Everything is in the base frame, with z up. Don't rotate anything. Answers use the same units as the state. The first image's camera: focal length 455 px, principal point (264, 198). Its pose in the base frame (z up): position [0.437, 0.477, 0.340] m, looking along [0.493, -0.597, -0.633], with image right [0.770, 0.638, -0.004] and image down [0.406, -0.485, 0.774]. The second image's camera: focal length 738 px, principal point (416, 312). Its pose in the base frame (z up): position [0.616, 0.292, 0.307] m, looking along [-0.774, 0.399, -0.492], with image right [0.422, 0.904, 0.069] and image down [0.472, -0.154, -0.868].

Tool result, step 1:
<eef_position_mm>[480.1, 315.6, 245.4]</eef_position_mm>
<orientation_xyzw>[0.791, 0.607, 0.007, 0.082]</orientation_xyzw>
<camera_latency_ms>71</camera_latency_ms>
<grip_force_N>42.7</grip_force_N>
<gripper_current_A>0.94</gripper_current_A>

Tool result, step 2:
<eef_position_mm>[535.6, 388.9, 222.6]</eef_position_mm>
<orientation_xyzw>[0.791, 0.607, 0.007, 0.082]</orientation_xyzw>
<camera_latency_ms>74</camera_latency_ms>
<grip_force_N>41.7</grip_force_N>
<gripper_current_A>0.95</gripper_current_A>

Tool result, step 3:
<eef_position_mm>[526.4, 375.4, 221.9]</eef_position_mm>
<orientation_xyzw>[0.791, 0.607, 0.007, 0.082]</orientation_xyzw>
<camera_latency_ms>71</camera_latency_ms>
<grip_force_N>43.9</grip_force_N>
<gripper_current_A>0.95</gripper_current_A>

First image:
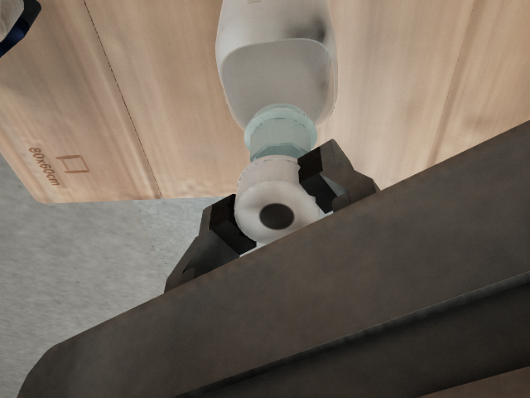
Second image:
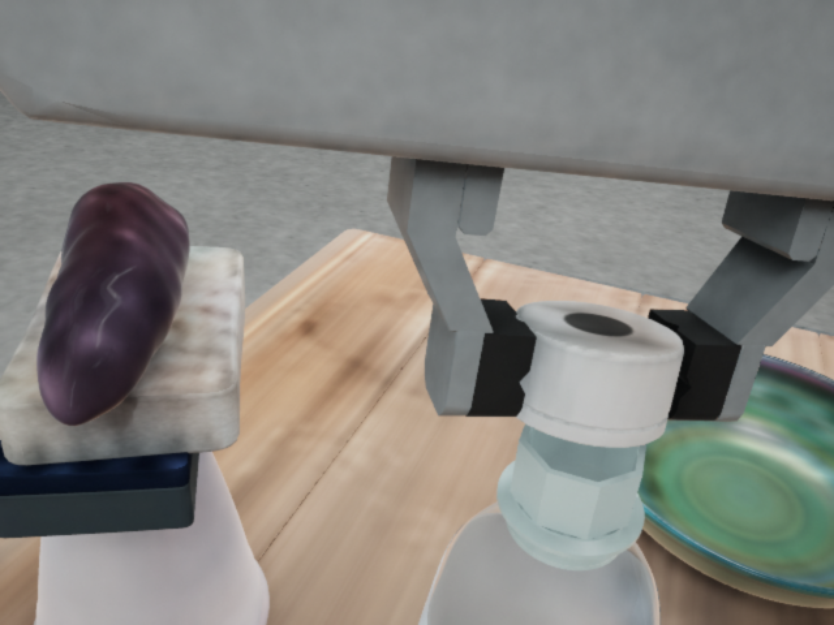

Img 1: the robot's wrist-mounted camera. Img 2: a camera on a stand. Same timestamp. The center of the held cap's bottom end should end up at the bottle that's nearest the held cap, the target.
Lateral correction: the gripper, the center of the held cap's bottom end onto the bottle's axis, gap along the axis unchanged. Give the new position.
[525.9, 378.5, 221.9]
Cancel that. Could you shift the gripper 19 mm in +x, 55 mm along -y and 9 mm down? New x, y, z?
[545.4, 320.4, 212.9]
